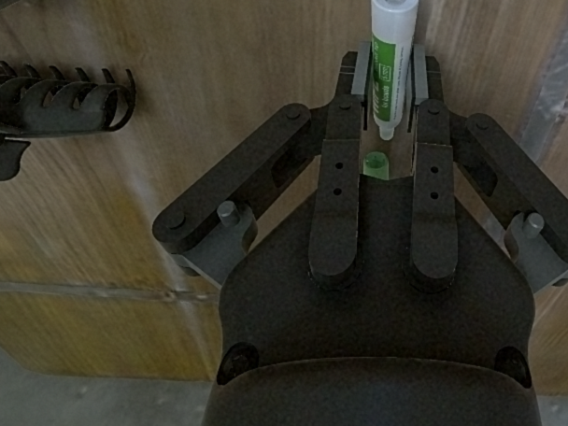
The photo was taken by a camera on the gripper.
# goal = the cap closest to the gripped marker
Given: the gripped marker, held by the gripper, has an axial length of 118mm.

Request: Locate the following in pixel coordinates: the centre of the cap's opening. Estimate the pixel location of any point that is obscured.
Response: (376, 160)
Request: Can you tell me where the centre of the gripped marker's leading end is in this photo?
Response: (384, 139)
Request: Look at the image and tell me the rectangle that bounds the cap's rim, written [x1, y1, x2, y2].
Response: [365, 152, 386, 168]
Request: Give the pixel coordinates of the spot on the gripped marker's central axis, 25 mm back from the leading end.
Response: (385, 119)
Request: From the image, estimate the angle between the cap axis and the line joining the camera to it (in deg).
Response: 43
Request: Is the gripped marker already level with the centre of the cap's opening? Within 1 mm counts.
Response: no
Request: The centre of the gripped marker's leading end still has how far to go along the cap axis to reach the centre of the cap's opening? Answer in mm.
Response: 13.8 mm
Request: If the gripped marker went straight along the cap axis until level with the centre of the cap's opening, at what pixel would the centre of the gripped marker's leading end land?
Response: (384, 155)
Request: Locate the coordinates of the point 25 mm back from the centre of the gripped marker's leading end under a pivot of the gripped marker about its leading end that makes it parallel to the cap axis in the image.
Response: (385, 109)
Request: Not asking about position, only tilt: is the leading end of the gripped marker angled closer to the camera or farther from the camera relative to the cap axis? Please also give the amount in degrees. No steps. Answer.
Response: 18° farther
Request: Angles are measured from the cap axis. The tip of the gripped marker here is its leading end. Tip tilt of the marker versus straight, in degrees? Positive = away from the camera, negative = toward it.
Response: +18°
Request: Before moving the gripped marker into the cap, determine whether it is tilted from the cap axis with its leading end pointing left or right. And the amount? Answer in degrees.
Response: 1° left
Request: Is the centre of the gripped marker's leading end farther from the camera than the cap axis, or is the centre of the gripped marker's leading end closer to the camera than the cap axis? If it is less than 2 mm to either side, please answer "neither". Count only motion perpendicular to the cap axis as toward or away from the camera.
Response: farther
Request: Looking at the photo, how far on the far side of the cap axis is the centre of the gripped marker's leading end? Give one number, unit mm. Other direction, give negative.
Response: 4.4
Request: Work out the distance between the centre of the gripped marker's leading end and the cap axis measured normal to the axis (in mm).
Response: 6.9
